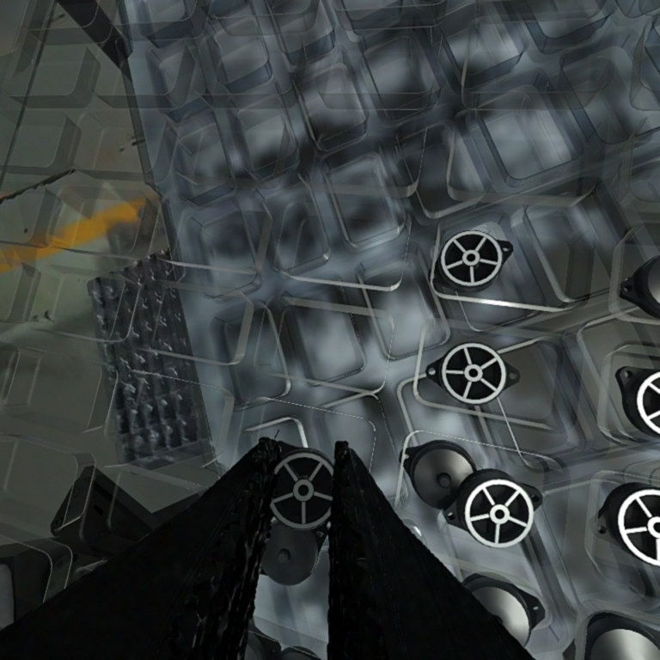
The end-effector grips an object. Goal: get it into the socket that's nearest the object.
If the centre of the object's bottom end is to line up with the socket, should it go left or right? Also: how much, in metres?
0.0046 m left

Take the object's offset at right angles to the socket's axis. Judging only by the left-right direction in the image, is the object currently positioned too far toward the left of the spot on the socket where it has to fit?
No

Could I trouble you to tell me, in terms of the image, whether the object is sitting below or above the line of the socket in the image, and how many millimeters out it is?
Below, 6.7 mm

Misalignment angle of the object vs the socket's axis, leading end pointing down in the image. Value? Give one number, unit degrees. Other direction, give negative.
+3

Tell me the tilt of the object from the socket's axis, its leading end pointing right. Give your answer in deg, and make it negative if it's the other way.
-16

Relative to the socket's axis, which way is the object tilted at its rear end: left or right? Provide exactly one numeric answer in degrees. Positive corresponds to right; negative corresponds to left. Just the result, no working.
+16

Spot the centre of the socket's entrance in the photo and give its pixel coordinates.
(302, 450)

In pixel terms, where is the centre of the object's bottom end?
(303, 485)

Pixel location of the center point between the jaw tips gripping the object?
(305, 462)

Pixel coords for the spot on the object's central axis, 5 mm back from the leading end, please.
(303, 489)

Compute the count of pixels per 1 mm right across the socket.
3.2

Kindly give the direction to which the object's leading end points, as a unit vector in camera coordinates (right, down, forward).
[-0.05, 0.21, 0.98]

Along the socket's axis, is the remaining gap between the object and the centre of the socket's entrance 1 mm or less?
no

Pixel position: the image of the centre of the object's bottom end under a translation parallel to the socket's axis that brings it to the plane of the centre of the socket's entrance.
(317, 474)
